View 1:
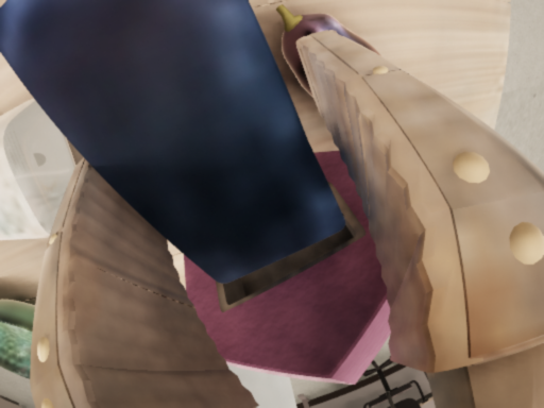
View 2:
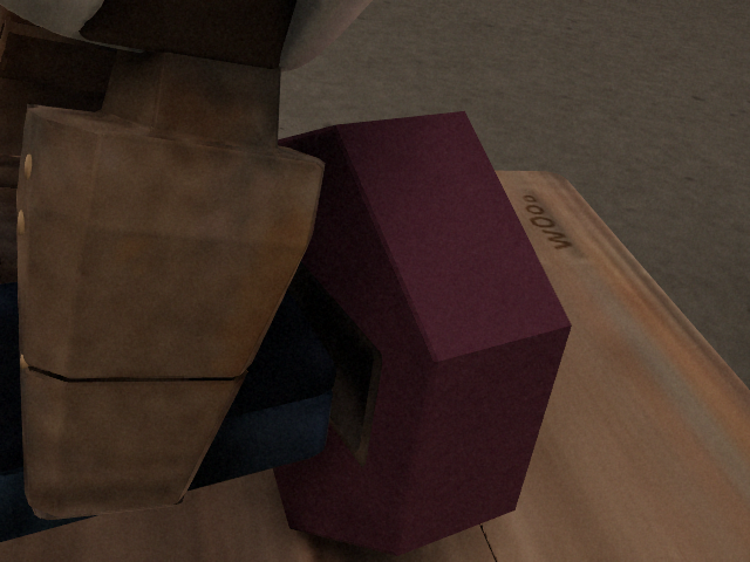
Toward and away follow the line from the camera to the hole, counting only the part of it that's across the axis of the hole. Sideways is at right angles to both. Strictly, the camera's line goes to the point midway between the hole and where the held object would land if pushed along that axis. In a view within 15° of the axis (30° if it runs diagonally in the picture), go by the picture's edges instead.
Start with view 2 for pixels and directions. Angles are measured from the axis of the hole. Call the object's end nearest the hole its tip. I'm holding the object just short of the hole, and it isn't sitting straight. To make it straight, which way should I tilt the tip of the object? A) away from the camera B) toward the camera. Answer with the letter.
A
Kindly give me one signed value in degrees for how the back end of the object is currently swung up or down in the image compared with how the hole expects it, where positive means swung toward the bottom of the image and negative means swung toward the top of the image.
-2°
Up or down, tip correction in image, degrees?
Up 2°
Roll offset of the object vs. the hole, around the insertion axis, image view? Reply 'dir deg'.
cw 2
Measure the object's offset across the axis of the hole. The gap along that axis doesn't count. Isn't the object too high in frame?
No
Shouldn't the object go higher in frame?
Yes
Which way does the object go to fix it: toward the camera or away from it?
Toward the camera, 2.4 mm.
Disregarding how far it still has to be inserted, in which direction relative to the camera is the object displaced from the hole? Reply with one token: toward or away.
away
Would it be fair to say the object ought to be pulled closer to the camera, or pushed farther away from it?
pulled
